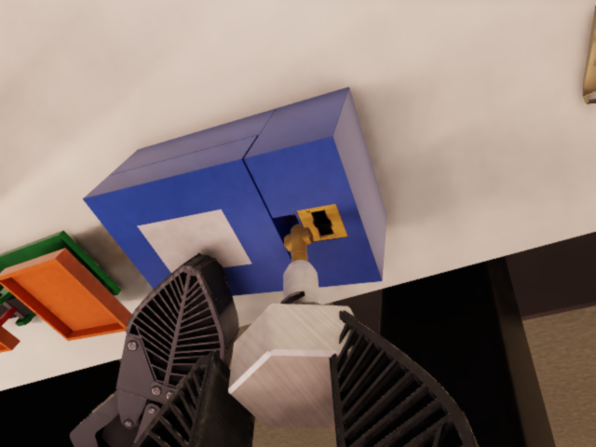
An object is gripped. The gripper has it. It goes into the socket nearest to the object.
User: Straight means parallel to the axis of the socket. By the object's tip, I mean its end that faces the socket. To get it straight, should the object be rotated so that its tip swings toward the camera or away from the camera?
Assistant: Toward the camera

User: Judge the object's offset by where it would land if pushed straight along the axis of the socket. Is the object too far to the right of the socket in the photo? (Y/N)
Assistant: N

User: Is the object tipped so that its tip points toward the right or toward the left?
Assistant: Its tip points toward the left.

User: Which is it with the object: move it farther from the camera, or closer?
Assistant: Move it farther from the camera, 3 mm.

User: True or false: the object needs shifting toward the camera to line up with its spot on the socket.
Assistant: False

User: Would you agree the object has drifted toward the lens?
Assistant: Yes
